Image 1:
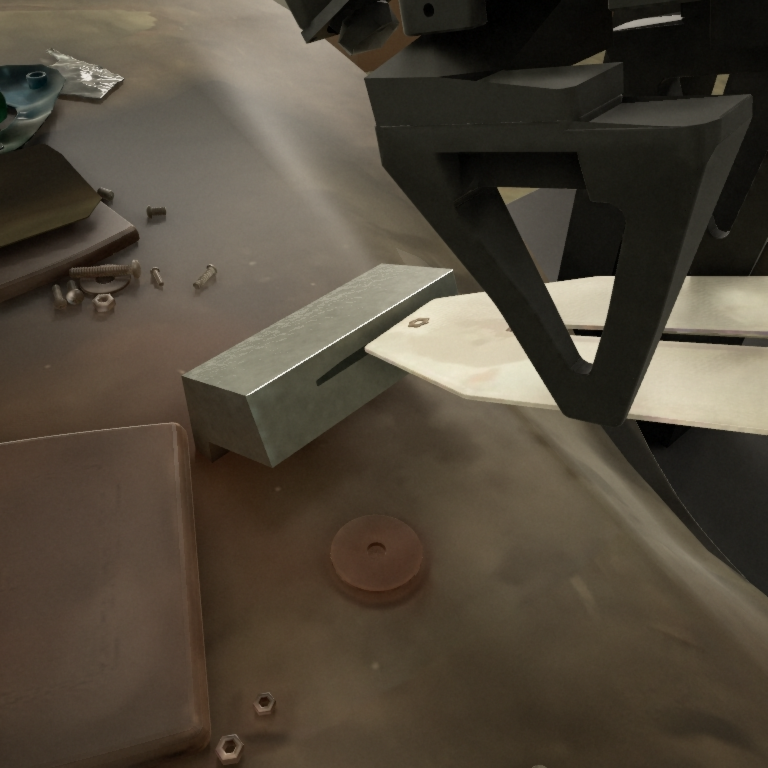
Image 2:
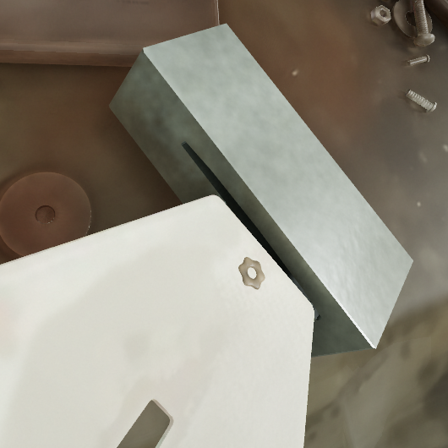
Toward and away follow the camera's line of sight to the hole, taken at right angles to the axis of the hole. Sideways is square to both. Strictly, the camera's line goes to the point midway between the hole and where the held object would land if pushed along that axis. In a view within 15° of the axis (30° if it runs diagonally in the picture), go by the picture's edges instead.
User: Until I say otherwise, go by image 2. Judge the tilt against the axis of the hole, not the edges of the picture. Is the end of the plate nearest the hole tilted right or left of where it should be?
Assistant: left
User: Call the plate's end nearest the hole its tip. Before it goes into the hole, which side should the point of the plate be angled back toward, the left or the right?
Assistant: It should be angled back toward the right.
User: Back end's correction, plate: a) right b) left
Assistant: b
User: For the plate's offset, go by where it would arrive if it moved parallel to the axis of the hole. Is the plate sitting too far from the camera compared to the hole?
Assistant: No
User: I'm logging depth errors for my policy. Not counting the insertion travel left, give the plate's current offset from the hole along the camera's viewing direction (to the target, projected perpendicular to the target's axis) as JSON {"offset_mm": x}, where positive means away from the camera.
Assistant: {"offset_mm": -3}
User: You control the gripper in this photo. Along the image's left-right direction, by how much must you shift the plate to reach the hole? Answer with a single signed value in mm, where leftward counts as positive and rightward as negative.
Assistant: +5 mm
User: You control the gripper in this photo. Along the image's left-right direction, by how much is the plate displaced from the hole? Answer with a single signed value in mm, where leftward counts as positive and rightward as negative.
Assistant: -5 mm
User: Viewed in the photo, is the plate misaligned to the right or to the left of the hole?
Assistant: Right
